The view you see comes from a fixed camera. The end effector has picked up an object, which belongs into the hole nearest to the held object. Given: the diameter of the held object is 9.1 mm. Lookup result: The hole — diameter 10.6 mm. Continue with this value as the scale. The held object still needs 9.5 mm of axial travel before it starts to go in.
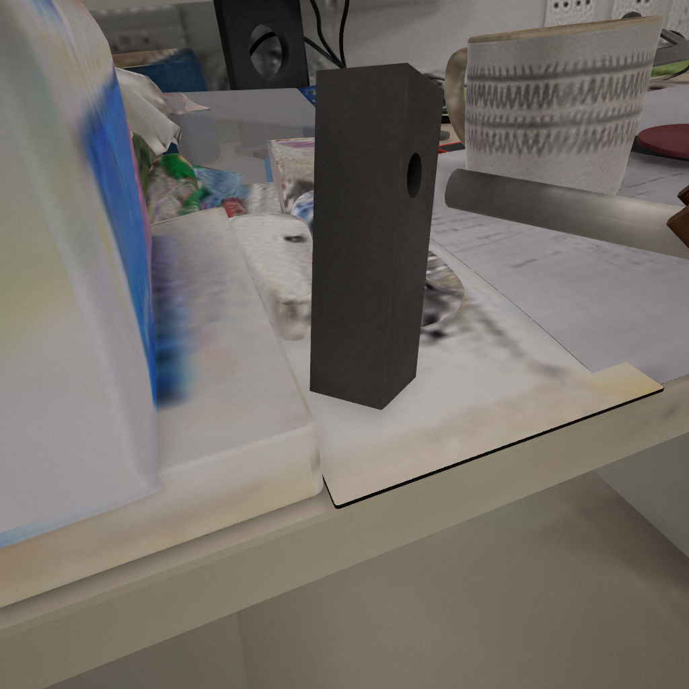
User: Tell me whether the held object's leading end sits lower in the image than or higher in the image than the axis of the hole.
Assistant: Lower

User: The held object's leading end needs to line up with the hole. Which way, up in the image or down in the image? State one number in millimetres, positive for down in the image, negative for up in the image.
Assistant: -2.5

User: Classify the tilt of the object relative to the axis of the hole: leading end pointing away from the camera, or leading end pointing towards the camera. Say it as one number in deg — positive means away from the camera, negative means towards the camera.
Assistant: 6

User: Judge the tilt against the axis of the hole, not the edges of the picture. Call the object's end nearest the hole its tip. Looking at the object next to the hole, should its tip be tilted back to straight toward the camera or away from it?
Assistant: Its tip should be tilted back toward the camera.
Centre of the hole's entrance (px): (414, 175)
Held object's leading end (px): (451, 187)
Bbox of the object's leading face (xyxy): [443, 167, 459, 206]
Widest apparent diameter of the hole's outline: 45 px
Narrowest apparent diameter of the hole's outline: 15 px
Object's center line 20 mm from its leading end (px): (536, 204)
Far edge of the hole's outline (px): (421, 176)
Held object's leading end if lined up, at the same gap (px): (452, 176)
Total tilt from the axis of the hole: 10°
